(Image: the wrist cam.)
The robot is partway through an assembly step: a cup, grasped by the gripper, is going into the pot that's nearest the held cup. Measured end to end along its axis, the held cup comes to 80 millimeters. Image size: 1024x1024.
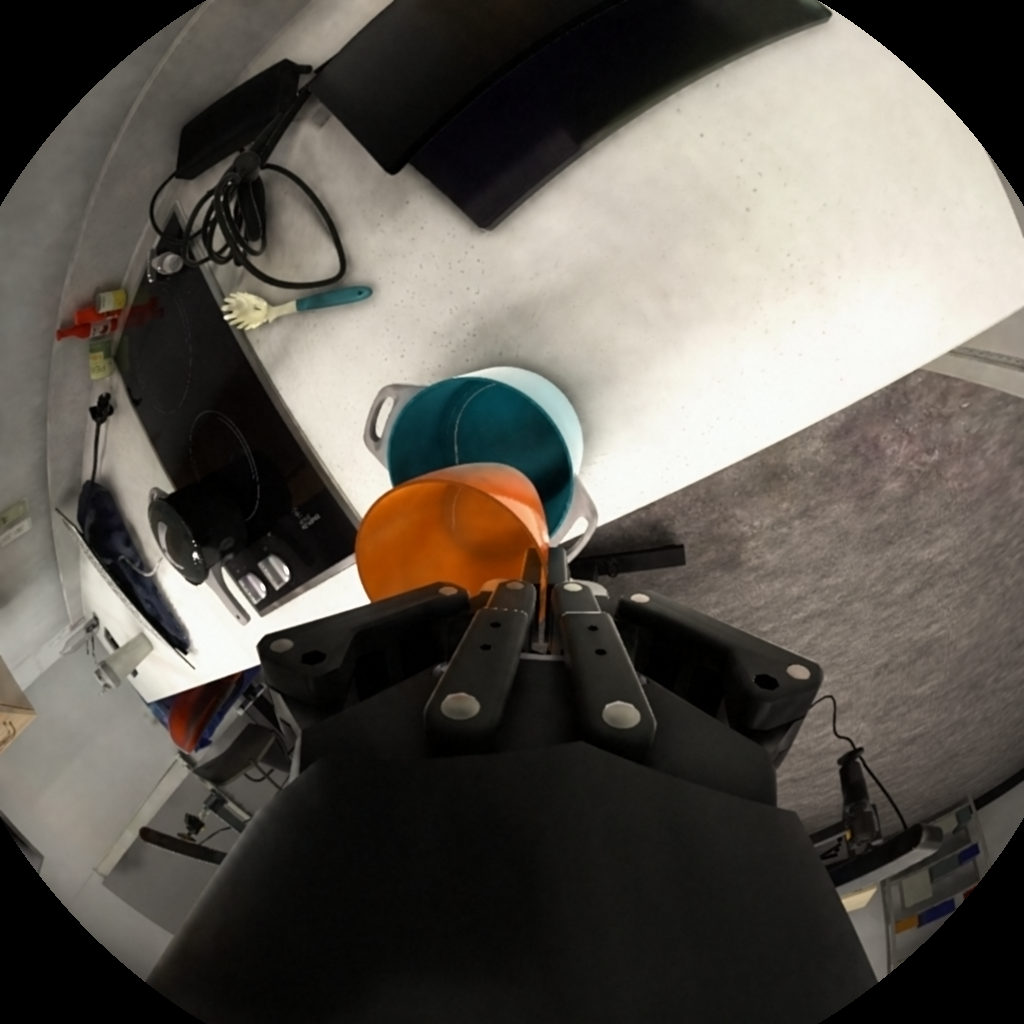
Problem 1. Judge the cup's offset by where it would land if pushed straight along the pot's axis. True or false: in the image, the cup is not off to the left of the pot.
True
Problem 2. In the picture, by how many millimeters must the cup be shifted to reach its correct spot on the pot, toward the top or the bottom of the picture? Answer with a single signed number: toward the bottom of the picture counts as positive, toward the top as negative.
-11.5 mm
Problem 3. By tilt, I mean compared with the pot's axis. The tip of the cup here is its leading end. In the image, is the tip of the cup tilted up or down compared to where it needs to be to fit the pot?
down
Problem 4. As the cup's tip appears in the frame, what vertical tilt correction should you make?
Tip tilted up
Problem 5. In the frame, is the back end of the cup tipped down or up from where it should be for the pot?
up
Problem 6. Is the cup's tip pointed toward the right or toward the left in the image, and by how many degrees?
Toward the left, 3°
